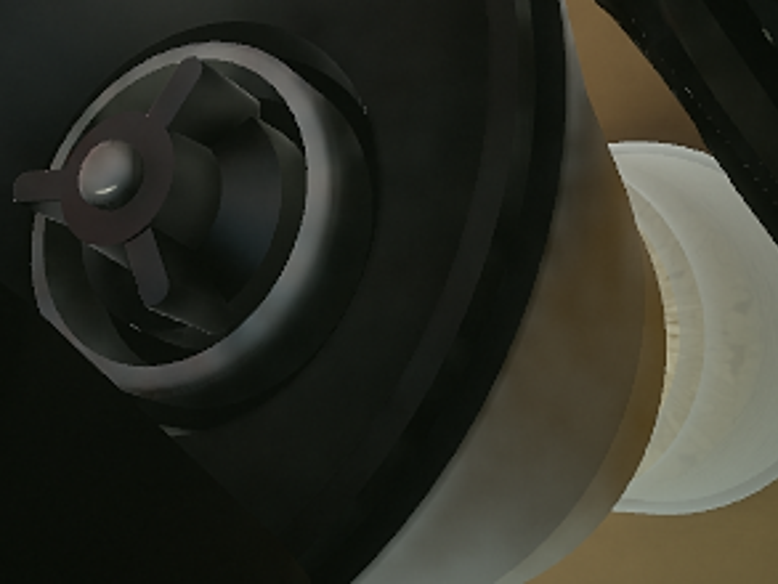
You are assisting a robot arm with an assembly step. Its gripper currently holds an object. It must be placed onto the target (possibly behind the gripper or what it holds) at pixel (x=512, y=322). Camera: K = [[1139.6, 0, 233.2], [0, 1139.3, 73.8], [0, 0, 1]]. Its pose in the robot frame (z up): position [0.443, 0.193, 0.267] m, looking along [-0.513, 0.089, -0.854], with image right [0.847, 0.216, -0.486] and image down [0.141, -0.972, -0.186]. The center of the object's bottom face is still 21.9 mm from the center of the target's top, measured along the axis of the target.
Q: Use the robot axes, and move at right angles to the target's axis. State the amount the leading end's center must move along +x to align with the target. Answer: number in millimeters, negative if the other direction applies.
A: 3.0
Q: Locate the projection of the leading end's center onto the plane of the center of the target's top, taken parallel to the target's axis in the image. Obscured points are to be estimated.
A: [483, 336]
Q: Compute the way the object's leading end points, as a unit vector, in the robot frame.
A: [0.12, -0.20, -0.97]
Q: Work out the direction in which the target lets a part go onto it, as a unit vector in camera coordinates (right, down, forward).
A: [0.49, 0.19, 0.85]
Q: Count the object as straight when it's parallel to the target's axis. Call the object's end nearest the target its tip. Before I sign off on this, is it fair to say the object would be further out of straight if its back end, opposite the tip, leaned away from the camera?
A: Yes
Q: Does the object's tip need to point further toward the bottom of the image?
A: No
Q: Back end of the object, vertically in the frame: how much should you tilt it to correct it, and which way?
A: 13°, down
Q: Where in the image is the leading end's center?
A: [415, 338]
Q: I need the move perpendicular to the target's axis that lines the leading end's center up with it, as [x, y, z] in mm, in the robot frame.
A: [3.0, 2.3, 0.0]
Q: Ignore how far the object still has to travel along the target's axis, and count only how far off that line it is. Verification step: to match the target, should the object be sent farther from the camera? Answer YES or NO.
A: NO
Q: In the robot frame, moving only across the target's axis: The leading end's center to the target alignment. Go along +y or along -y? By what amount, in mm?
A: 2.3 mm +y
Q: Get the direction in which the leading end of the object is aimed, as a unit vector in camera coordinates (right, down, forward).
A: [0.53, 0.39, 0.75]
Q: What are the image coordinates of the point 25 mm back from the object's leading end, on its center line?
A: [288, 270]
